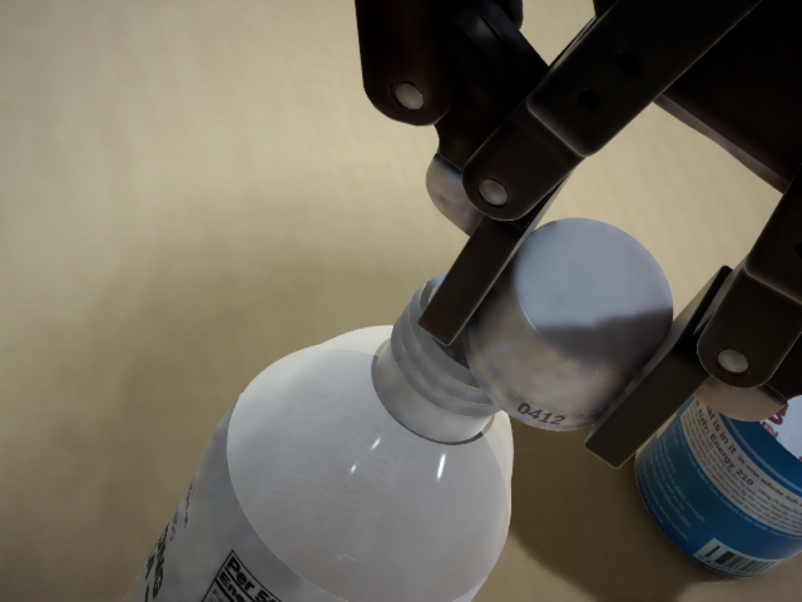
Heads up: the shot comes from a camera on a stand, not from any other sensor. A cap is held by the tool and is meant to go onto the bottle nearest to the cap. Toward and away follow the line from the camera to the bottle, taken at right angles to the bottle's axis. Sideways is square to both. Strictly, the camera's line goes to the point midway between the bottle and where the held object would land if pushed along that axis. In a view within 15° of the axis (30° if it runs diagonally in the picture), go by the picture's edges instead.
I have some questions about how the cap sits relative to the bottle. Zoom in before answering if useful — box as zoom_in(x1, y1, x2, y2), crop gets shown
zoom_in(362, 120, 802, 560)
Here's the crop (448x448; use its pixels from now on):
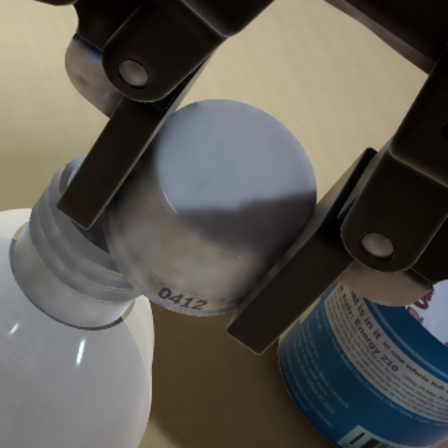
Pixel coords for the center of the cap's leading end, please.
(188, 232)
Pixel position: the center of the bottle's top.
(121, 205)
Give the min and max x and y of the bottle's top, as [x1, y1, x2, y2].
[59, 152, 181, 261]
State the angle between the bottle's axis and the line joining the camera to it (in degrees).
48
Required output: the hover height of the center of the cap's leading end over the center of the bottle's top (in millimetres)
4.9
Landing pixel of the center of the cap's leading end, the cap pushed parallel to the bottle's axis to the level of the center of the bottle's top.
(176, 248)
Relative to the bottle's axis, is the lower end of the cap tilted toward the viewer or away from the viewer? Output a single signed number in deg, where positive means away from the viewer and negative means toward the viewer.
16
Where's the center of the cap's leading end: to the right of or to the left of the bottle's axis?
Right
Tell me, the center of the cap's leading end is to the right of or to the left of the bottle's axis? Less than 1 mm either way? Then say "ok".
Right
